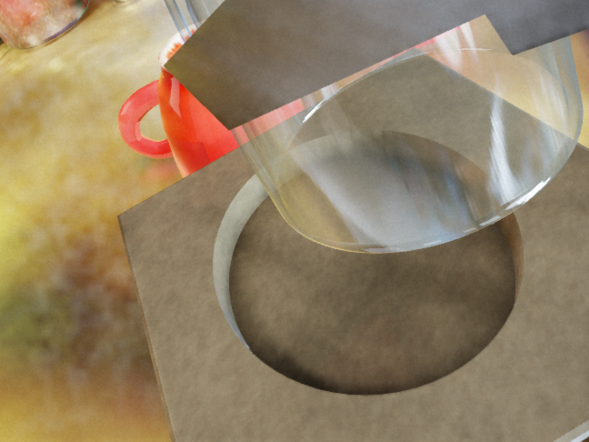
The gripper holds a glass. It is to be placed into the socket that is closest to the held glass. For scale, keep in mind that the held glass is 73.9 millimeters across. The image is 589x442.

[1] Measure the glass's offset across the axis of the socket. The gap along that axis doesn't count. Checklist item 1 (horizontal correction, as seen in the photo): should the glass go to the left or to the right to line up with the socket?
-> Left

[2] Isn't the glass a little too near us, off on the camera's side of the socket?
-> No

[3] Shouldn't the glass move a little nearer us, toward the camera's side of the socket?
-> Yes

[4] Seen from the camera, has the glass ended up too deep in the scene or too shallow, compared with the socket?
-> Too deep

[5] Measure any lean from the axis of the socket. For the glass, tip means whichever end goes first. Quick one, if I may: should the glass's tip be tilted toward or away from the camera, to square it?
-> Away

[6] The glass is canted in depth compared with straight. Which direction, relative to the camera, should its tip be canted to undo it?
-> Away from the camera

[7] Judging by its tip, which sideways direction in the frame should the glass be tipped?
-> Left

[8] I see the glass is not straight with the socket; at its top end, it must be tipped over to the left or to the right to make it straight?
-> It must be tipped to the right.
